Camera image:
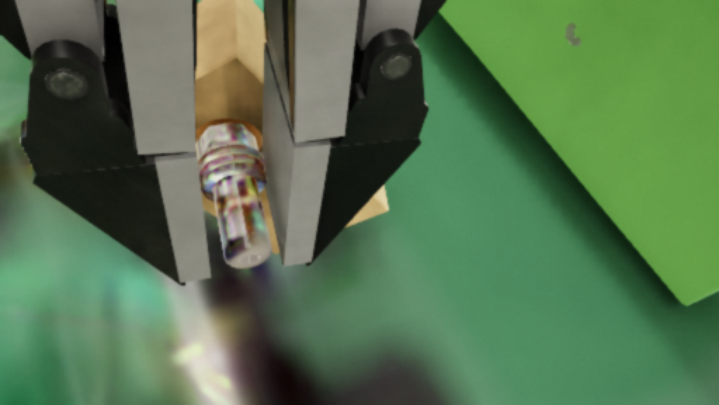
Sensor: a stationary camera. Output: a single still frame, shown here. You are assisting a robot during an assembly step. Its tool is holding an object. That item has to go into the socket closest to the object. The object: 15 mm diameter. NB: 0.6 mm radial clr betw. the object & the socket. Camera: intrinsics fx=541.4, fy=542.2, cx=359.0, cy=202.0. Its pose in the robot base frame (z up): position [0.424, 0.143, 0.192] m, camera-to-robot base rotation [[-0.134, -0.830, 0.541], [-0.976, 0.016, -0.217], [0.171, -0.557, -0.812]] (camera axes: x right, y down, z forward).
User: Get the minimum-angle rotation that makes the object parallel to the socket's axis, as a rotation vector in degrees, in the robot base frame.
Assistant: [0, 2, -9]

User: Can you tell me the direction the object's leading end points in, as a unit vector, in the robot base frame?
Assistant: [0.99, 0.16, 0.04]

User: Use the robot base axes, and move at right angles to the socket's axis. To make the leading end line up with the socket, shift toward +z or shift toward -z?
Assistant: -z

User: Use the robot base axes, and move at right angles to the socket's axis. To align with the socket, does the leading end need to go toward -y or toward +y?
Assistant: -y

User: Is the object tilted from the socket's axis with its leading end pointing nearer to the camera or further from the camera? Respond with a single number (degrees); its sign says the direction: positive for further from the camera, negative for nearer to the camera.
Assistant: -2

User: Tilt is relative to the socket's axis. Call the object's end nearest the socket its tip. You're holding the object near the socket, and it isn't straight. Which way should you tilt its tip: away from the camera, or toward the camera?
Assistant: away

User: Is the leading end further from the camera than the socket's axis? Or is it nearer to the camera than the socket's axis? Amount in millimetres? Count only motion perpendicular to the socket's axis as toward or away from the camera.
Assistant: Nearer, 5.1 mm

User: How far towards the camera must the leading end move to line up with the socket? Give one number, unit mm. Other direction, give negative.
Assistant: -5.1

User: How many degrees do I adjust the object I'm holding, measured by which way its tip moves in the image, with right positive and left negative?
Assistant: 9°

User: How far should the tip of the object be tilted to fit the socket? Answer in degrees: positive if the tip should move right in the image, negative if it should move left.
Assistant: +9°

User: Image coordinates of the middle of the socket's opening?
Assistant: x=228, y=141

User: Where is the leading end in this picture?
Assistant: x=225, y=138

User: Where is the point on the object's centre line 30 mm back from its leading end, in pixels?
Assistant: x=248, y=254

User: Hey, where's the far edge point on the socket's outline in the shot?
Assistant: x=228, y=162

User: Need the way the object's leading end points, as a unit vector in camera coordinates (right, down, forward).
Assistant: [-0.28, -0.84, 0.47]

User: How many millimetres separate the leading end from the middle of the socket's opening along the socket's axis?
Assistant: 3.5 mm

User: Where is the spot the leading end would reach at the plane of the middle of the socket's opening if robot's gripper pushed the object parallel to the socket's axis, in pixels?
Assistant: x=225, y=127
